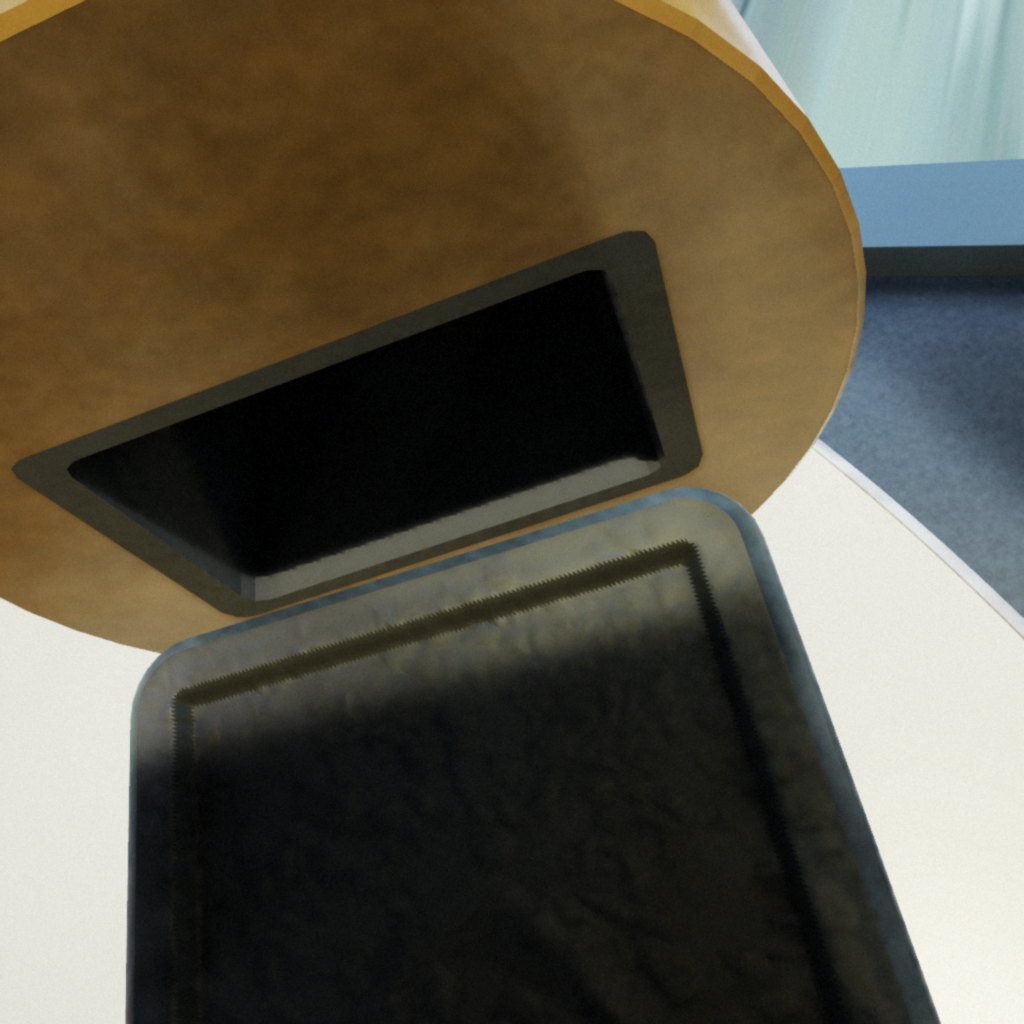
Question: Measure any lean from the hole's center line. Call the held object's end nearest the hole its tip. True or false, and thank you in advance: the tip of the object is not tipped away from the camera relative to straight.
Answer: True

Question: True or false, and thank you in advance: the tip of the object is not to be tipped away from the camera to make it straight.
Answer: False

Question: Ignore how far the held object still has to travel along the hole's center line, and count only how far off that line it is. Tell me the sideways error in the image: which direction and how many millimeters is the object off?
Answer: Right, 5.6 mm
